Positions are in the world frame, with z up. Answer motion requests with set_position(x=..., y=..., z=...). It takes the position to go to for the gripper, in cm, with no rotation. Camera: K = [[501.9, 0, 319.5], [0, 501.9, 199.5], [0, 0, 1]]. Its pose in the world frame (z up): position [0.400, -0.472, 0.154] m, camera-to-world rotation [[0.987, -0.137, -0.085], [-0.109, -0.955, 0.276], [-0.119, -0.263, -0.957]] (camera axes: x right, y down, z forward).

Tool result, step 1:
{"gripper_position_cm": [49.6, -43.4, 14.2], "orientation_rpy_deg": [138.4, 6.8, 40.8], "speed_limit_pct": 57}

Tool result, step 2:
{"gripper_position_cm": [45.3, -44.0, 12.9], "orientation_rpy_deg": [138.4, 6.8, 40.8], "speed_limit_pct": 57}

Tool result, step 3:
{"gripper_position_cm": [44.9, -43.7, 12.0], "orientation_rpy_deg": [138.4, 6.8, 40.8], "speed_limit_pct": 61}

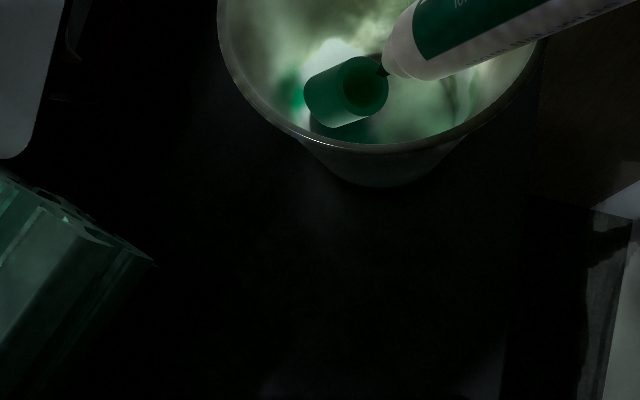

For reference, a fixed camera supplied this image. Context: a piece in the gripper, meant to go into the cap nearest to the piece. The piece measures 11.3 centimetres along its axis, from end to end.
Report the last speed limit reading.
61%
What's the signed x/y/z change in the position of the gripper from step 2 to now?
[-0.4, 0.3, -0.9]
